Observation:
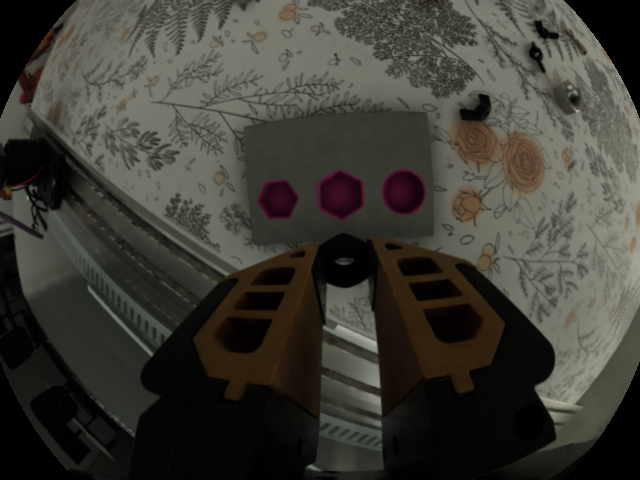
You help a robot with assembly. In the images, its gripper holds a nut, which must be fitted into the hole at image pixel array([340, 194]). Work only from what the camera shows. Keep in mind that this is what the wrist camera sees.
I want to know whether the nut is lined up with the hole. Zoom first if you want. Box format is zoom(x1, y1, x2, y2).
zoom(250, 100, 470, 320)
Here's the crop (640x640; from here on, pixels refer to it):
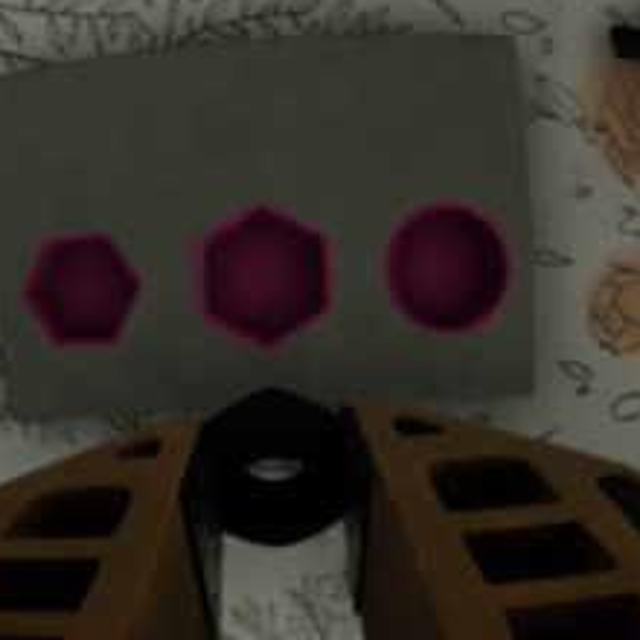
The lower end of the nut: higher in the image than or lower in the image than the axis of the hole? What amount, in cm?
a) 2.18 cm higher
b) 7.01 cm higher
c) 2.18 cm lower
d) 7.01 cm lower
c
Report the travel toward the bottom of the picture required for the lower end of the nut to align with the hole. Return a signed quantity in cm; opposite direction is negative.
-2.18
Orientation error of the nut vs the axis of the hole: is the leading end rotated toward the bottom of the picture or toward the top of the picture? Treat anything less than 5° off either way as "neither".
Up
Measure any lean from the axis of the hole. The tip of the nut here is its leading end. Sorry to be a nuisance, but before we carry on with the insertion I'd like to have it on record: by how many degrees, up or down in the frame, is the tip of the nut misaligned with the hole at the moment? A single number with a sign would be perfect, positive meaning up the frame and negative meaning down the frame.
+21°
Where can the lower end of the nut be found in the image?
[273, 445]
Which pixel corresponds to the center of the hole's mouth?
[262, 276]
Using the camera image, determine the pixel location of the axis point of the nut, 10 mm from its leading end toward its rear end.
[275, 494]
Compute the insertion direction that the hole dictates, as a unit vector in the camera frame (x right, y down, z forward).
[0.12, -0.21, 0.97]
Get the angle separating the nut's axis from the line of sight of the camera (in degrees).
37
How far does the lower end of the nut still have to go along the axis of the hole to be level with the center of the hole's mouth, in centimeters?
Hard to tell from nearly end-on: about 1.60 to 2.80 cm. A side view would help.
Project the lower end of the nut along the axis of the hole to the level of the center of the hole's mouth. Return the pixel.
[276, 404]
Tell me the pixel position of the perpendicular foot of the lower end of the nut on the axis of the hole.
[256, 281]
